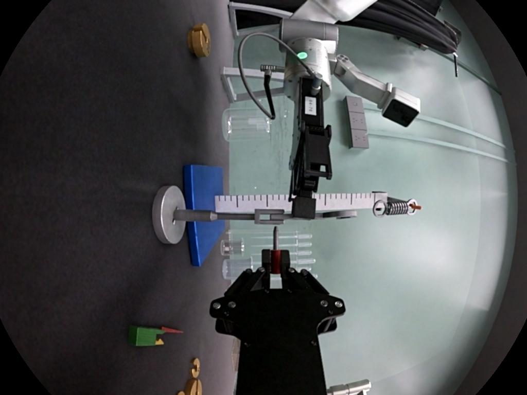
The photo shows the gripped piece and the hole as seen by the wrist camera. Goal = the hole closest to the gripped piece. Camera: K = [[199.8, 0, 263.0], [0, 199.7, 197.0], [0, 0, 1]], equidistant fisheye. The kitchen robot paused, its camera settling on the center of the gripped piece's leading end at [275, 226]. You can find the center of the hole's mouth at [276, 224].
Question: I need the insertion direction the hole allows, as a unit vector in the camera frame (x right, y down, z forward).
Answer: [0.01, -0.98, 0.19]

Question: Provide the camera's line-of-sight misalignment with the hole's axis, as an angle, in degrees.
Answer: 86 degrees

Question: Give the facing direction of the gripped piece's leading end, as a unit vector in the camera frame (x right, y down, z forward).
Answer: [0.01, -0.98, 0.19]

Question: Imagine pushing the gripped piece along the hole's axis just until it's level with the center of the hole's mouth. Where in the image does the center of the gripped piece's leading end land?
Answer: [275, 224]

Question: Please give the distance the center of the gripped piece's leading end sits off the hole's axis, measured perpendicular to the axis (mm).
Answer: 5.5 mm
